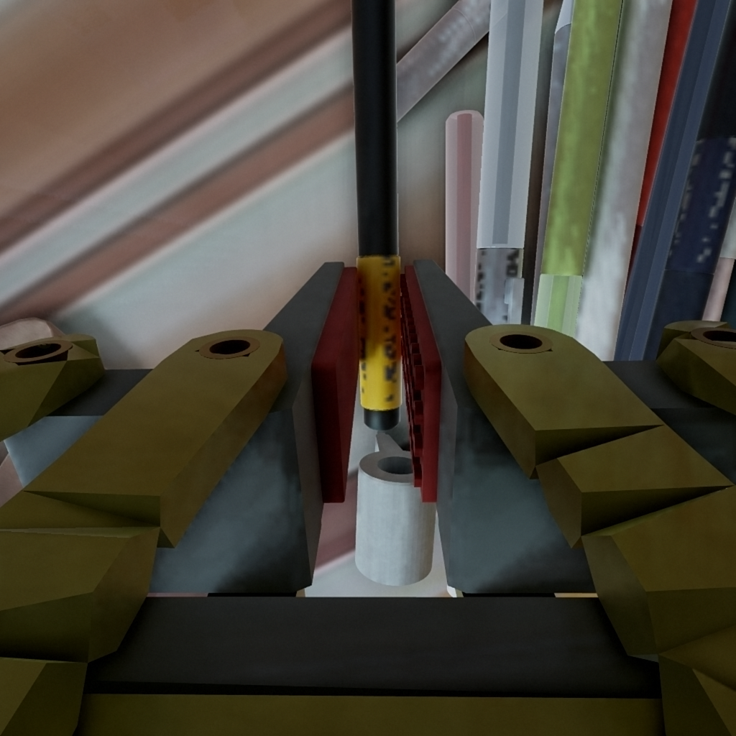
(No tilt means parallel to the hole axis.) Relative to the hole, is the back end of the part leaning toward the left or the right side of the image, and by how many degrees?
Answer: Toward the left side, 4 degrees
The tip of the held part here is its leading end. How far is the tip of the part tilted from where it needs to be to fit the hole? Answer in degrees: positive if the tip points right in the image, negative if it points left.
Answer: +4°
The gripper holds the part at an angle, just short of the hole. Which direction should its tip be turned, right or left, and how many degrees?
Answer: Left, 4 degrees
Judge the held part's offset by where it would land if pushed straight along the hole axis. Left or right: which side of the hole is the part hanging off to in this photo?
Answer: left
